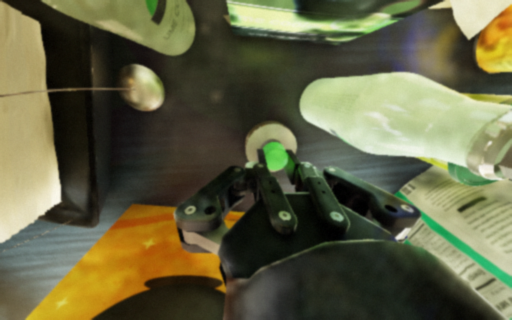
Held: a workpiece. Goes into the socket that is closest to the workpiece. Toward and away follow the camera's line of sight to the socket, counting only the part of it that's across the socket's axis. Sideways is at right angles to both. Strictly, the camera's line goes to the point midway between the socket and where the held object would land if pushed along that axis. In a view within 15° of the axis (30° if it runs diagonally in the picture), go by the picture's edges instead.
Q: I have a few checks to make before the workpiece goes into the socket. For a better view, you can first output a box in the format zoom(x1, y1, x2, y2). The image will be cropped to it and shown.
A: zoom(220, 100, 320, 200)
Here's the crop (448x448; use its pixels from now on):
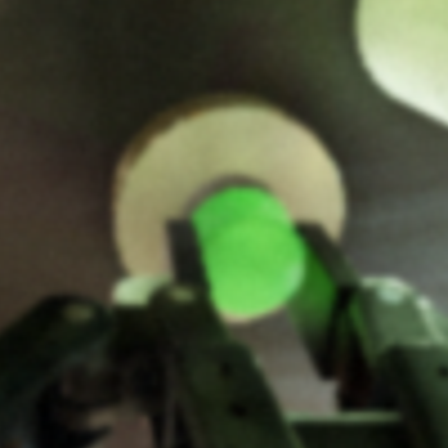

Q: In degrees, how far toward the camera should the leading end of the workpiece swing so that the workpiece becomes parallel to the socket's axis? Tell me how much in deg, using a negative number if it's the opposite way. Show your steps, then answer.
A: Leading end at (237, 234)
10 mm back along its center line: (244, 253)
If it were straight, that would be at (245, 251)
The difference has a component of 1.1 px away from the camera
At about 3.84 px/mm, that's 1.1 / 3.84 = 0.3 mm
Its back end leans asin(0.3 / 10) = 2° that way, so its leading end points toward the camera
Final answer: -2

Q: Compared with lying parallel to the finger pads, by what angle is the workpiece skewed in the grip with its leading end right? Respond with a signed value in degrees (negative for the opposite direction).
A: -1

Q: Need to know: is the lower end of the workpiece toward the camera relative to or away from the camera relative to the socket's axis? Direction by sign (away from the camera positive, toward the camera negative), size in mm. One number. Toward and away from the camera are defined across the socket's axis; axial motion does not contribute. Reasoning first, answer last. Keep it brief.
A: Leading end at (237, 234), socket at (230, 223)
Gap along the axis ≈ 11.5 mm
Pushed straight in, it lands at (228, 217)
Its miss has a component of 5.5 px toward the camera
Scale that way ≈ 3.51 px/mm
Offset = 5.5 / 3.51 = 1.6 mm
Final answer: -1.6

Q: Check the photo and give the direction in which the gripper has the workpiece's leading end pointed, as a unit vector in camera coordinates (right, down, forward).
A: [-0.08, -0.47, 0.88]
